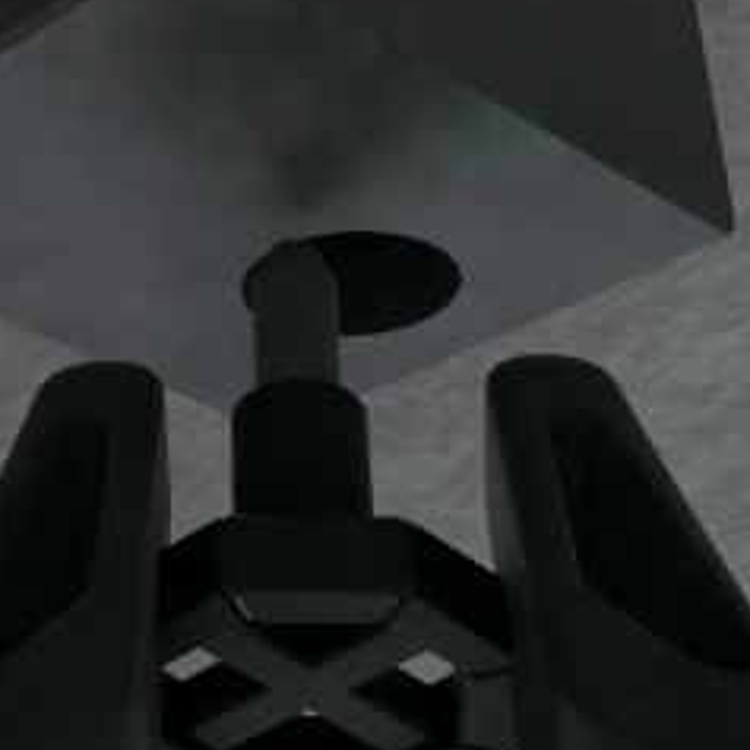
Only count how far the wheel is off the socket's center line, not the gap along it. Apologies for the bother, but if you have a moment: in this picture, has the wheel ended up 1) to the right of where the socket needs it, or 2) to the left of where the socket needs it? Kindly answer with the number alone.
2
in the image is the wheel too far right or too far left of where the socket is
too far left
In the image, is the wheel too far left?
Yes
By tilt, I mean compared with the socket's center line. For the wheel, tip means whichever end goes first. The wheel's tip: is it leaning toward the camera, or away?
away
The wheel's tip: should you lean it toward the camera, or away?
toward
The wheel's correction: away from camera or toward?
Away from the camera.
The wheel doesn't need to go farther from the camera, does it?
Yes, it does.
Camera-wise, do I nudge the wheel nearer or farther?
farther
